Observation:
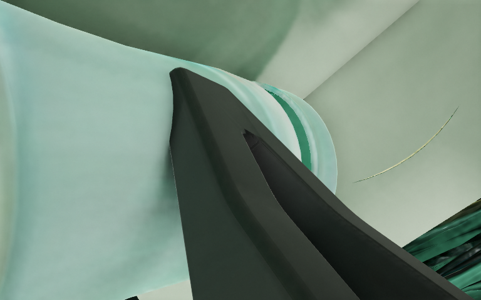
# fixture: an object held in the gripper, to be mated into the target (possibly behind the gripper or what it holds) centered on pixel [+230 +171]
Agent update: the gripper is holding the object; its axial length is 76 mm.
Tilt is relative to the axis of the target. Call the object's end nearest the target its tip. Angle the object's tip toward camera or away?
toward

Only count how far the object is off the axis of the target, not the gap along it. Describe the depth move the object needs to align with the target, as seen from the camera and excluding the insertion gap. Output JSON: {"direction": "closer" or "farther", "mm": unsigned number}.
{"direction": "farther", "mm": 2.3}

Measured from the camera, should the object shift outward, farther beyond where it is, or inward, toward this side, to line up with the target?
Outward

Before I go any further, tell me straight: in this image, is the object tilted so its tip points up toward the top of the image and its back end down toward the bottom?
Yes

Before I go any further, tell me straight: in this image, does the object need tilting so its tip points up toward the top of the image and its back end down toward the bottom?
No
